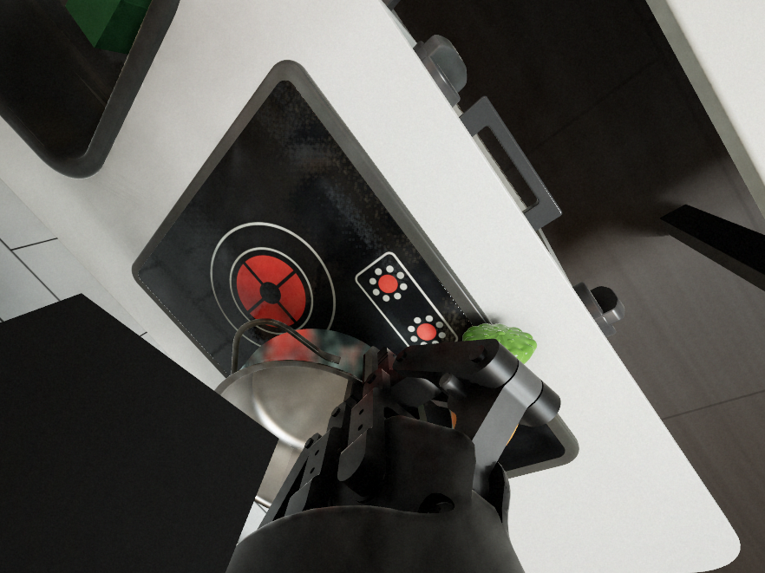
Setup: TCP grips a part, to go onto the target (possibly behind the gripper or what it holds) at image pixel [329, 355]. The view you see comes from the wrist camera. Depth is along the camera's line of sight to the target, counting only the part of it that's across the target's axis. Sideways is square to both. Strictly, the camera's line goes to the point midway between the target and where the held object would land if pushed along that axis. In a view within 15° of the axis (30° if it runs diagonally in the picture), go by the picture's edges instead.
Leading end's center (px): (324, 395)
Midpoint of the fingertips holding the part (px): (376, 372)
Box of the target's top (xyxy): [135, 72, 570, 511]
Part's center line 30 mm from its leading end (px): (314, 426)
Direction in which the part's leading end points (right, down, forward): [0.17, -0.47, 0.87]
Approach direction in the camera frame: [0.34, -0.46, 0.82]
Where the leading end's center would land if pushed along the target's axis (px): (331, 383)
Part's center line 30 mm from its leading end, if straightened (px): (306, 425)
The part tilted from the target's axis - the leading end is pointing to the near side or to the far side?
Far side
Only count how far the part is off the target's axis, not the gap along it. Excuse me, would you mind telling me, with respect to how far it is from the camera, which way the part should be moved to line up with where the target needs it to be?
Nearer the camera
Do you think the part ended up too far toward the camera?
No
